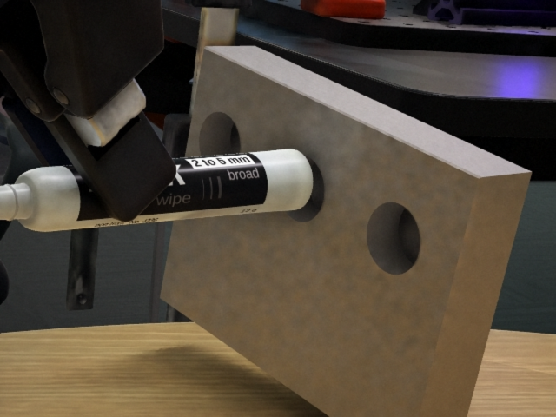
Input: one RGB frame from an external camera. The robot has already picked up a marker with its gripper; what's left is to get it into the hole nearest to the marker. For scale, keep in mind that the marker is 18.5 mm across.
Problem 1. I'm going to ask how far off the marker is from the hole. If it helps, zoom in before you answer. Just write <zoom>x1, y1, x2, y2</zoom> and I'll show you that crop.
<zoom>110, 70, 380, 340</zoom>
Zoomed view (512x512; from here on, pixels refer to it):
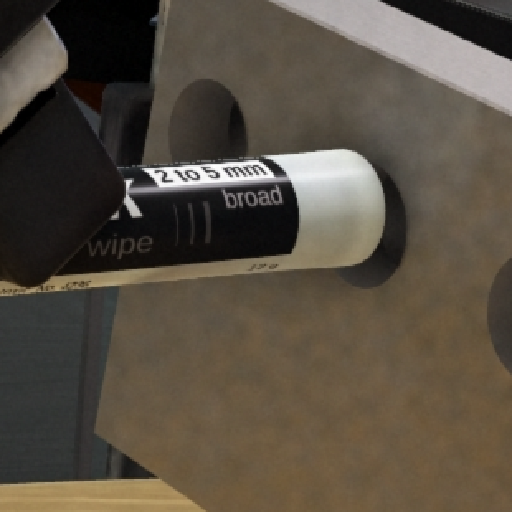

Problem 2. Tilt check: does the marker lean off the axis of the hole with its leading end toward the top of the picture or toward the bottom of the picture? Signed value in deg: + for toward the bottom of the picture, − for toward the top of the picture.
0.7

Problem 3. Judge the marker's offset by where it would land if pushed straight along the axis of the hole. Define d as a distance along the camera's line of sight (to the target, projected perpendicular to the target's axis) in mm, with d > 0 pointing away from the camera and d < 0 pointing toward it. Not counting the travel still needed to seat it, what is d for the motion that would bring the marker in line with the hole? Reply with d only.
1

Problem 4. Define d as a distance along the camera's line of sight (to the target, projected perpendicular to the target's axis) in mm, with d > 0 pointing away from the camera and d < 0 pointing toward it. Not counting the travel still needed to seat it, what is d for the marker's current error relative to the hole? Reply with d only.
-1
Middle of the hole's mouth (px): [361, 224]
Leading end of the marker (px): [347, 207]
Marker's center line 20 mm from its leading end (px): [250, 215]
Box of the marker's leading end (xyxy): [308, 149, 387, 265]
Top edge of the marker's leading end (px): [342, 149]
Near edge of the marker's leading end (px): [387, 203]
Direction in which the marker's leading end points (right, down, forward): [0.75, -0.07, 0.66]
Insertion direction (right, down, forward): [0.74, -0.08, 0.67]
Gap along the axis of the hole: 4 mm
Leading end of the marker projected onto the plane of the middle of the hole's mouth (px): [364, 205]
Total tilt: 0.9°
